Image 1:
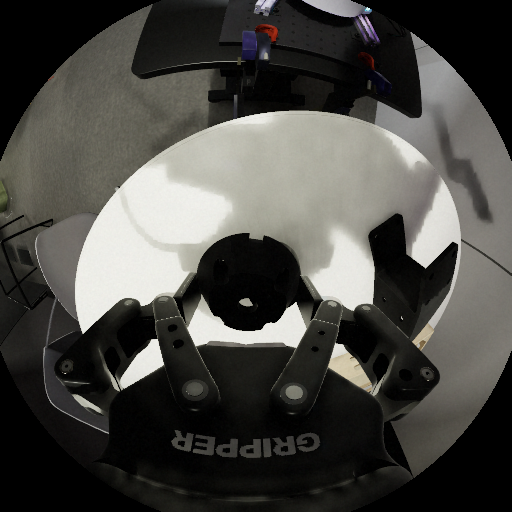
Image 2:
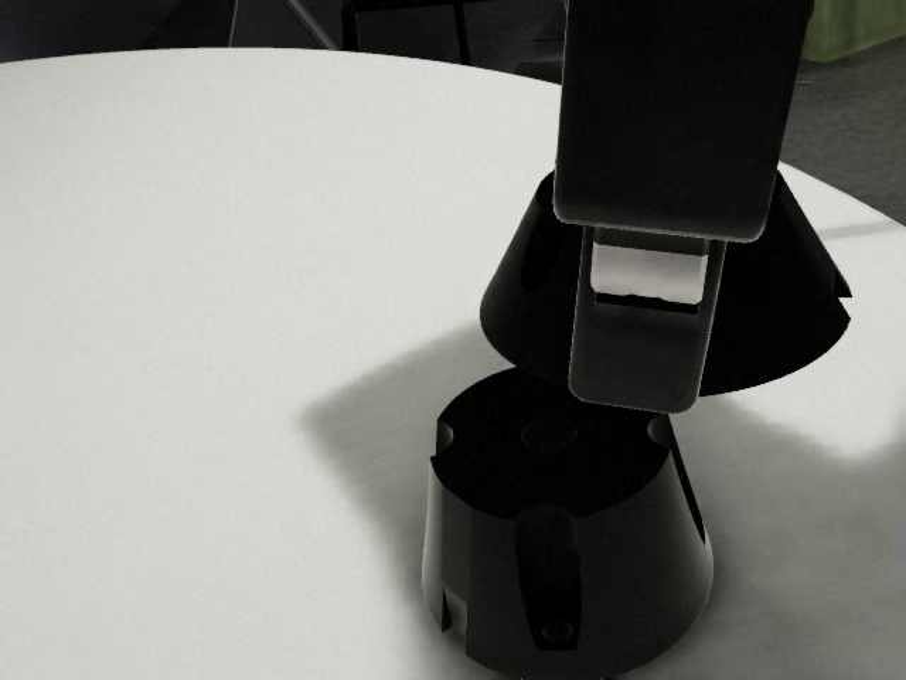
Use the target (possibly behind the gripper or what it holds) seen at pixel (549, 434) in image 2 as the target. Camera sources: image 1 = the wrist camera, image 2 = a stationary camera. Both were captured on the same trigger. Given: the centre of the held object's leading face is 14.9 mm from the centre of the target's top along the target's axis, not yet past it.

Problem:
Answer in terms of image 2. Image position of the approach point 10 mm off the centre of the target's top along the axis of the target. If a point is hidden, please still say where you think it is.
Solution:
(544, 394)
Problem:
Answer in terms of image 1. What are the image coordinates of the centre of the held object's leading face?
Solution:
(248, 282)
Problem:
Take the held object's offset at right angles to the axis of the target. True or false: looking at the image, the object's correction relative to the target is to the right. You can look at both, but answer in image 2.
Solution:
False
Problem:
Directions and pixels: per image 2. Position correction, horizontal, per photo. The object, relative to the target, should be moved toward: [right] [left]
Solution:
Left
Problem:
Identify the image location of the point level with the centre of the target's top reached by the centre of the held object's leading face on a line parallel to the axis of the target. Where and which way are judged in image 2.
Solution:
(662, 356)
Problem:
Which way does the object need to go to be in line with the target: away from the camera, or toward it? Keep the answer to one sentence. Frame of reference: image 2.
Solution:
It needs to go toward the camera.
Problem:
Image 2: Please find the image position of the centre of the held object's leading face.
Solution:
(659, 297)
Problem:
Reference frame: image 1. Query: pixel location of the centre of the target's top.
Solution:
(276, 291)
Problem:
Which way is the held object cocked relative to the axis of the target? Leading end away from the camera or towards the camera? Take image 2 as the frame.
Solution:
Towards
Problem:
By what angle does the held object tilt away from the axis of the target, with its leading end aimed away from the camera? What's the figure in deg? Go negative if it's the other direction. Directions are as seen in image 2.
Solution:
-5
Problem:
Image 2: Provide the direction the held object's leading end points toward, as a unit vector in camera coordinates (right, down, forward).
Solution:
[0.12, 0.86, 0.50]
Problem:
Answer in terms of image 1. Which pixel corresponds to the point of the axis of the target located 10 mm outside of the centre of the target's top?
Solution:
(279, 299)
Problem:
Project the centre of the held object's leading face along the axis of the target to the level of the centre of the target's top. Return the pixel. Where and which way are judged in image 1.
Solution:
(246, 271)
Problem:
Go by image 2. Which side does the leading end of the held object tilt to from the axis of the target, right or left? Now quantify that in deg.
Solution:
Left, 1 degree
